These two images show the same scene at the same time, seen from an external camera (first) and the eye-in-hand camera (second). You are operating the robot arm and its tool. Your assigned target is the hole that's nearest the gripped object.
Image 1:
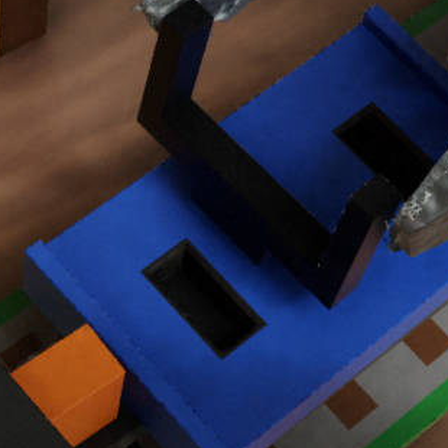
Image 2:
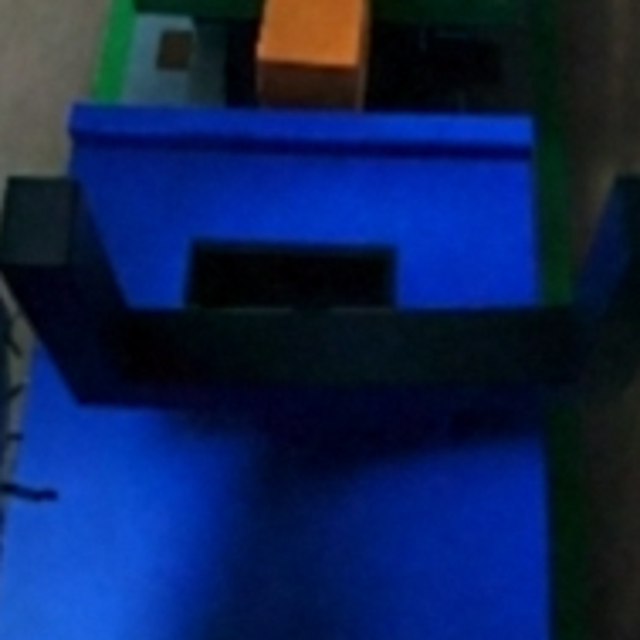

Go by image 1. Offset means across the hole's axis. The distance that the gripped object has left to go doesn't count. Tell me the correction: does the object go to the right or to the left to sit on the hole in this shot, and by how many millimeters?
To the left, 2.6 millimeters
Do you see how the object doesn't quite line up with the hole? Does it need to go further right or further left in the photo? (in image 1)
It needs to go further left.
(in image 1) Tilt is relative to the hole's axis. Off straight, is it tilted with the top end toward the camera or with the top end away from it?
Top away
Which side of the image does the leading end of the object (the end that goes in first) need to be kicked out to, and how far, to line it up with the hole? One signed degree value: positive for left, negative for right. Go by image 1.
-3°
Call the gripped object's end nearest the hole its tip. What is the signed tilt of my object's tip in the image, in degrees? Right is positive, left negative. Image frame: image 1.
-3°
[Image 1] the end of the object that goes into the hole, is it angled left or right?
left
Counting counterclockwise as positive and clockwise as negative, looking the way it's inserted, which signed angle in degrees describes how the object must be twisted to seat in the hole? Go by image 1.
-2°
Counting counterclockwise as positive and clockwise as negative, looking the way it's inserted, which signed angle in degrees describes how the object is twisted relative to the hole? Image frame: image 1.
2°
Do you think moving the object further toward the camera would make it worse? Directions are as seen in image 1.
No
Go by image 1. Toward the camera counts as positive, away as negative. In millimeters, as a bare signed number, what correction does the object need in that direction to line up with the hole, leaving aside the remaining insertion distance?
16.1
